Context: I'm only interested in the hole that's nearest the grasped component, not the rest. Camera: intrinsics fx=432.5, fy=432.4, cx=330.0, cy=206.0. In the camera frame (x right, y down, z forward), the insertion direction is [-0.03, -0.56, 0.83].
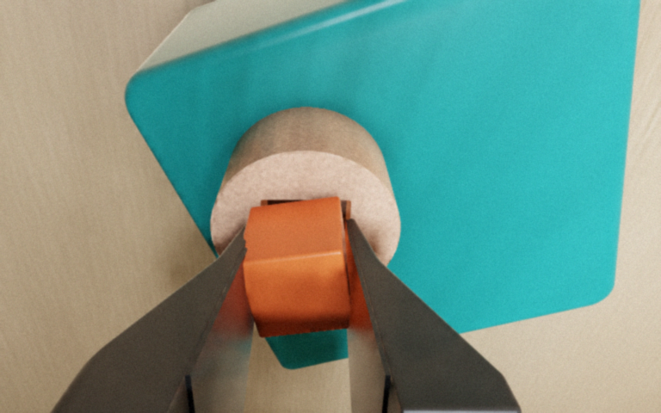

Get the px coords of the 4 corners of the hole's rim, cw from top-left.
(260, 199), (351, 200), (347, 269), (265, 269)
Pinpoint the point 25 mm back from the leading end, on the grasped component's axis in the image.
(298, 287)
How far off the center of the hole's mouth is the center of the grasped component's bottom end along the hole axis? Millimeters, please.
2.5 mm
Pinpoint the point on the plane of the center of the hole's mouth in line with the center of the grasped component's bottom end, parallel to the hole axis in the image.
(302, 233)
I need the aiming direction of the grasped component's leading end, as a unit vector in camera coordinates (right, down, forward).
[-0.01, -0.53, 0.85]
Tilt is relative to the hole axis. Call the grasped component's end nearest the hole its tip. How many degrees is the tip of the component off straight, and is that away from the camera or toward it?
2°, away from the camera
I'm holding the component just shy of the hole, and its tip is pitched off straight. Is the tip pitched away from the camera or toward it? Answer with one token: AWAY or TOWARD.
AWAY
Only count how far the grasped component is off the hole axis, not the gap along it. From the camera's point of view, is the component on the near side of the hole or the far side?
The near side.
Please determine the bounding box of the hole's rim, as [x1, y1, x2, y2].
[260, 199, 351, 269]
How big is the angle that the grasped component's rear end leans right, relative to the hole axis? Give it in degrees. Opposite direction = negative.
-1
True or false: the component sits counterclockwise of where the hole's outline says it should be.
True.
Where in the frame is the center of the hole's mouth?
(306, 236)
